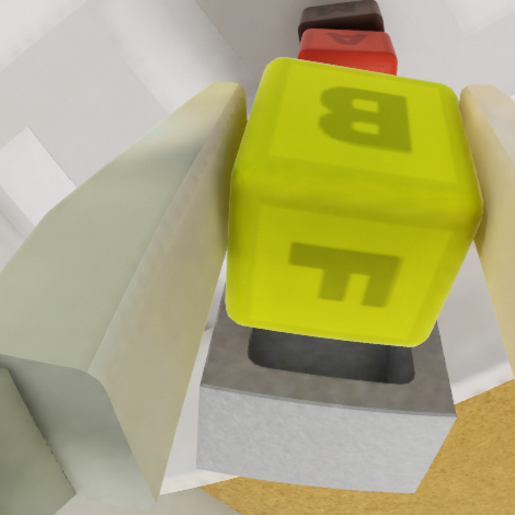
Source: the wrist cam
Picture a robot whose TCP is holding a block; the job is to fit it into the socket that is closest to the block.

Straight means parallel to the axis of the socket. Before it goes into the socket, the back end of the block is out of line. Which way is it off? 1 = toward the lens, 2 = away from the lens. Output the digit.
1
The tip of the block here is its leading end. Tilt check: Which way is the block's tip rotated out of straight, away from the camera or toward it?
The tip is rotated 11° away from the camera.
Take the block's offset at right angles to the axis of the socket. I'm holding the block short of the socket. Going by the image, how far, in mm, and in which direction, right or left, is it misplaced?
3.0 mm, left
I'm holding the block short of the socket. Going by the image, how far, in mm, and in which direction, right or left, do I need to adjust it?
3.0 mm, right
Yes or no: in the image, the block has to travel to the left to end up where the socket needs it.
No
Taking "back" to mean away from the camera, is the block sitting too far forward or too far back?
too far forward
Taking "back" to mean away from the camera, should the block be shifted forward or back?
back
